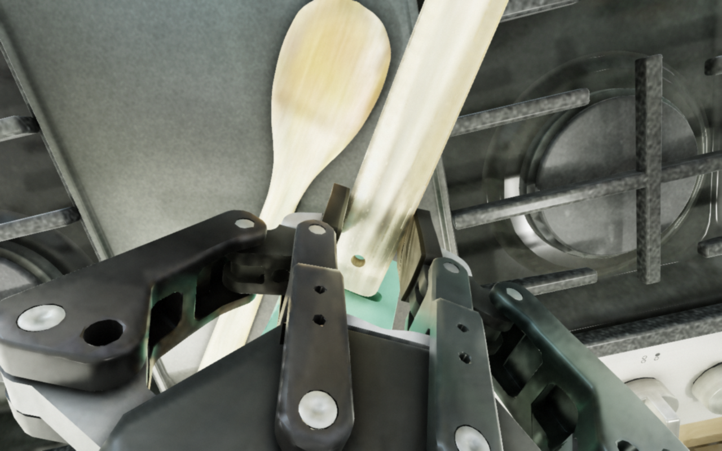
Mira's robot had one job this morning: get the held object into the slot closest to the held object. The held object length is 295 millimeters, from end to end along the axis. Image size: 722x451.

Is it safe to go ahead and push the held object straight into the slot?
No. Move the held object 3.3 mm right and 3.4 mm away from the camera. Then slide it straight in.
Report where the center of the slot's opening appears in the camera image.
(354, 287)
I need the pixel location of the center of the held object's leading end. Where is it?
(347, 285)
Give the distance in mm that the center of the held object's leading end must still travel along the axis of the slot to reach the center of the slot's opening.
2.7 mm
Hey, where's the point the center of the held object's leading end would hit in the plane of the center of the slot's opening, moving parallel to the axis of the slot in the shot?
(346, 289)
